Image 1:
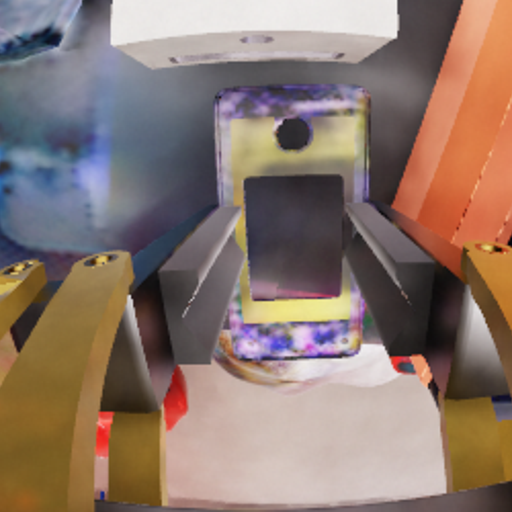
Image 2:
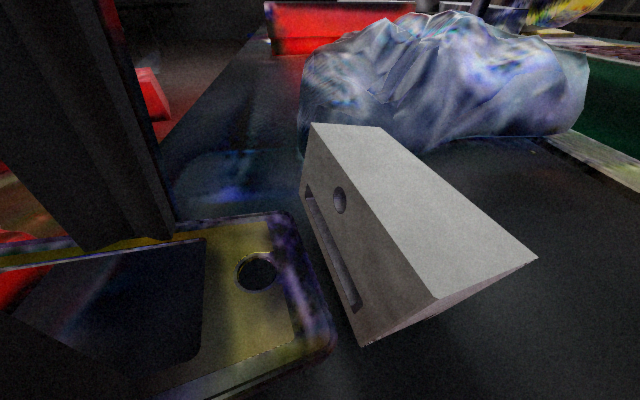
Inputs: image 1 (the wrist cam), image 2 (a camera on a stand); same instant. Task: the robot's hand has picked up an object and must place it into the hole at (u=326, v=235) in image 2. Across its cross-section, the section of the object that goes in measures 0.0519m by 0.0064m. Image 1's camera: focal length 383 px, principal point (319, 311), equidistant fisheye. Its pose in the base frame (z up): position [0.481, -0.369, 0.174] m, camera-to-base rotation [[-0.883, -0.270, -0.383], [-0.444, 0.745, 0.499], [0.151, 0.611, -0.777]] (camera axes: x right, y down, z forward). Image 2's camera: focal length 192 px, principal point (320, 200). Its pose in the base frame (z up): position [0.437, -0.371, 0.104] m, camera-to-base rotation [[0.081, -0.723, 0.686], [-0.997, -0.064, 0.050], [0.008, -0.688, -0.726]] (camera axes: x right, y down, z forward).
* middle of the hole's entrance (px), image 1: (256, 54)
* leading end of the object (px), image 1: (292, 85)
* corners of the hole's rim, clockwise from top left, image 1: (174, 57), (339, 53), (334, 58), (179, 62)
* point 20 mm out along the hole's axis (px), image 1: (256, 110)
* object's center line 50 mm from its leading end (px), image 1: (294, 227)
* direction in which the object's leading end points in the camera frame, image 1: [0.00, -0.90, -0.44]
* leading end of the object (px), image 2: (308, 263)
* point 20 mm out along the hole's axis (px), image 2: (278, 244)
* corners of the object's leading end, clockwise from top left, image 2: (291, 210), (342, 340), (336, 348), (290, 220)
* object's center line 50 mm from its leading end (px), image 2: (116, 311)
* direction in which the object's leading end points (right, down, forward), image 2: [0.91, -0.10, 0.39]
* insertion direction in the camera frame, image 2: [0.92, -0.09, 0.38]
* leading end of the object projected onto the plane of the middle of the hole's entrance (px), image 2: (339, 256)
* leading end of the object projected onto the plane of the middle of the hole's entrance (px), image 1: (292, 52)
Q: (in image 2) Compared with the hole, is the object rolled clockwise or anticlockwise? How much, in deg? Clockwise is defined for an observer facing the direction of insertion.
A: anticlockwise, 5 deg
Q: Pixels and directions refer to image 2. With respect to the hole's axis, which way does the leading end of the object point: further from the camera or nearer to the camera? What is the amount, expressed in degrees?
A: 0 deg
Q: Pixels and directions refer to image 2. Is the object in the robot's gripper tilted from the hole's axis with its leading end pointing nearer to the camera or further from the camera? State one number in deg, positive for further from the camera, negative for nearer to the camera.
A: 0
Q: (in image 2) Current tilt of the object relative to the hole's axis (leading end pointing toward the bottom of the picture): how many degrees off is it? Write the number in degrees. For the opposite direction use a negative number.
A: -1
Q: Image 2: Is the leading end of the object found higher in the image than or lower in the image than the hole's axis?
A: lower
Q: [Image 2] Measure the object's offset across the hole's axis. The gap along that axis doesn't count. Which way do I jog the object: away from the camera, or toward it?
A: away
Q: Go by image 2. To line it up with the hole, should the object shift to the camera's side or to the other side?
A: the other side
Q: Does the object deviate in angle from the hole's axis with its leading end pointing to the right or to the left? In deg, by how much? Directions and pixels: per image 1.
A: left, 1 deg
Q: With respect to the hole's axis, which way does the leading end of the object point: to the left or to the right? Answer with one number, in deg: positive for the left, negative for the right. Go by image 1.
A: 1
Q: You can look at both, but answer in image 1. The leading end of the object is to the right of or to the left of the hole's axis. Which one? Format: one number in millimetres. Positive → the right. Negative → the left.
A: 11.9
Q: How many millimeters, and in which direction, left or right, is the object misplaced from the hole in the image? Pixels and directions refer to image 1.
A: 11.9 mm, right
